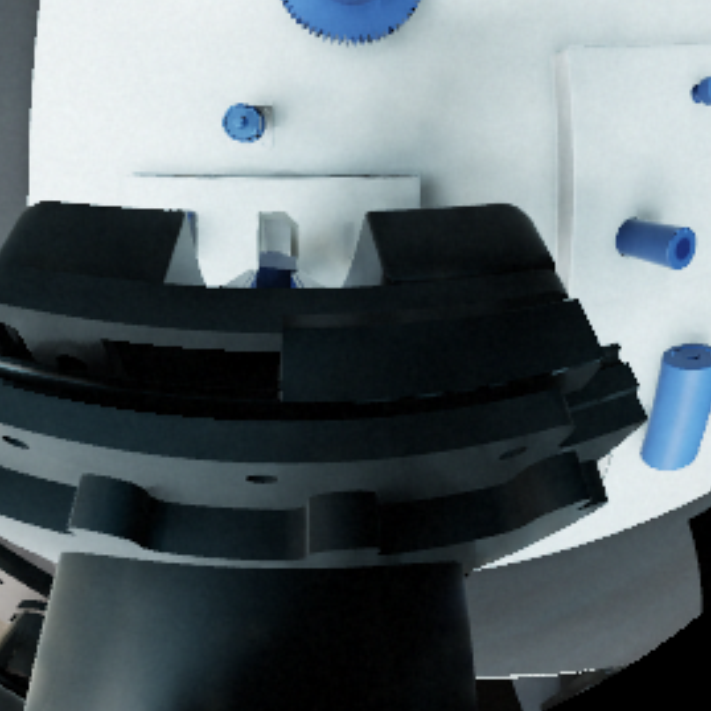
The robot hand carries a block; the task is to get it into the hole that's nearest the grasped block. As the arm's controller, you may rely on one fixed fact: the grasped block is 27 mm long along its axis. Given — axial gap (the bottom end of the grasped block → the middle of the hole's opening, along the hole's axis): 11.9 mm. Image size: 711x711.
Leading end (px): (274, 273)
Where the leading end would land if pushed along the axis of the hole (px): (276, 265)
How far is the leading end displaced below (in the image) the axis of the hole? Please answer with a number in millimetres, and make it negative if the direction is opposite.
9.5
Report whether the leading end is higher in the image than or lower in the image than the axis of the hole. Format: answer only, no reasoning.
Lower
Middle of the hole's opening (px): (277, 242)
